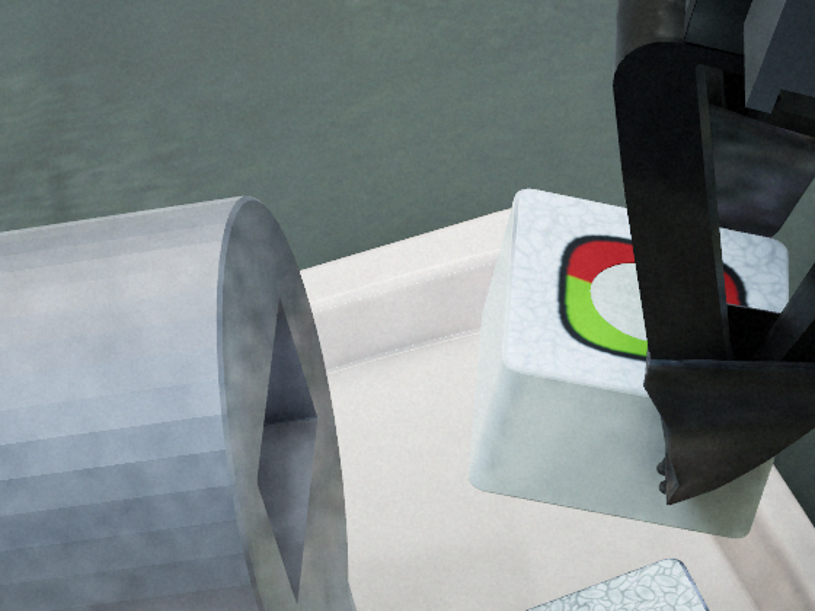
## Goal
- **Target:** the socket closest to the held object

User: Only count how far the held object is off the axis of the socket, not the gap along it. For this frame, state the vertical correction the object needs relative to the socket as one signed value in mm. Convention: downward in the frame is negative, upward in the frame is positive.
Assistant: -11 mm
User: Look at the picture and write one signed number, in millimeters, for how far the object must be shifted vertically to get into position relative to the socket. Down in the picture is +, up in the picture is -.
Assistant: +11 mm
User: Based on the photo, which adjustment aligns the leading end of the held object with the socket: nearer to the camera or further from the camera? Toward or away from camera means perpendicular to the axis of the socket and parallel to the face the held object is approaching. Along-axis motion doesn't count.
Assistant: Further
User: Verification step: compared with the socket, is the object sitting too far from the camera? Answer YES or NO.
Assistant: NO
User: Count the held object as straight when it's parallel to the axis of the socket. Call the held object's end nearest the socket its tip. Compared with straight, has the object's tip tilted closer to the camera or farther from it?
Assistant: Closer to the camera.
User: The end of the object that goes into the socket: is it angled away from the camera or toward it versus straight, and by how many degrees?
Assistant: Toward the camera, 15.5°
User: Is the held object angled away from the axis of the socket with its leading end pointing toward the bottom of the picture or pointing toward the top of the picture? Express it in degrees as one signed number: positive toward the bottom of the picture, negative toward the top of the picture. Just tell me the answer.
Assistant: -19.0
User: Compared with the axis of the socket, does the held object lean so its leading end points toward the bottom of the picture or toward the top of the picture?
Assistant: Up
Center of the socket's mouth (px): (288, 448)
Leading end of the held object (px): (490, 334)
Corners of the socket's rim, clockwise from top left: (279, 295), (317, 418), (297, 606), (256, 482)
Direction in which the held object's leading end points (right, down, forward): [-0.98, -0.19, -0.05]
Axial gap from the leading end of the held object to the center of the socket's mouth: 32 mm
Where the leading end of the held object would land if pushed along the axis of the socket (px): (250, 368)
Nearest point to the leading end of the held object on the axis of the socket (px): (522, 416)
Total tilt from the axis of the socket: 24.4°
